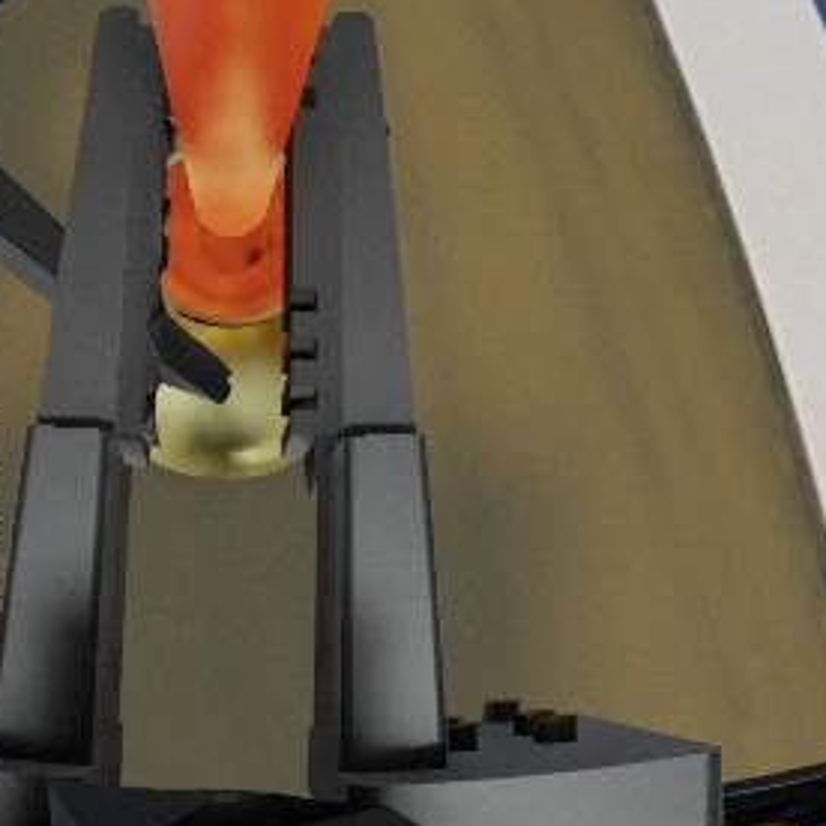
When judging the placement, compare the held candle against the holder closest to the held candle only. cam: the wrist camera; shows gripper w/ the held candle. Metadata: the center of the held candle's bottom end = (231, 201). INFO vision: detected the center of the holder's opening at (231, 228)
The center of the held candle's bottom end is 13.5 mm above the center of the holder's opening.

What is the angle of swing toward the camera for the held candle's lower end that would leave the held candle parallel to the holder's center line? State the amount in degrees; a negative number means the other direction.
15.9
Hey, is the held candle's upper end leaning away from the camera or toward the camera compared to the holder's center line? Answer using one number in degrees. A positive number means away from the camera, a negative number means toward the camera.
-15.9
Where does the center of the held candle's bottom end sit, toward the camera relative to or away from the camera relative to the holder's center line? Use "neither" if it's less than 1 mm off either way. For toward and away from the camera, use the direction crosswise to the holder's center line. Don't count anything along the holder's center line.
neither
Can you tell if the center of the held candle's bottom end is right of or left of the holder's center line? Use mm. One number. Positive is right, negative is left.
0
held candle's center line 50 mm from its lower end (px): (232, 156)
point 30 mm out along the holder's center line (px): (235, 157)
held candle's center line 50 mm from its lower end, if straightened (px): (237, 48)
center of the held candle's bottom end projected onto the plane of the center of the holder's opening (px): (229, 231)
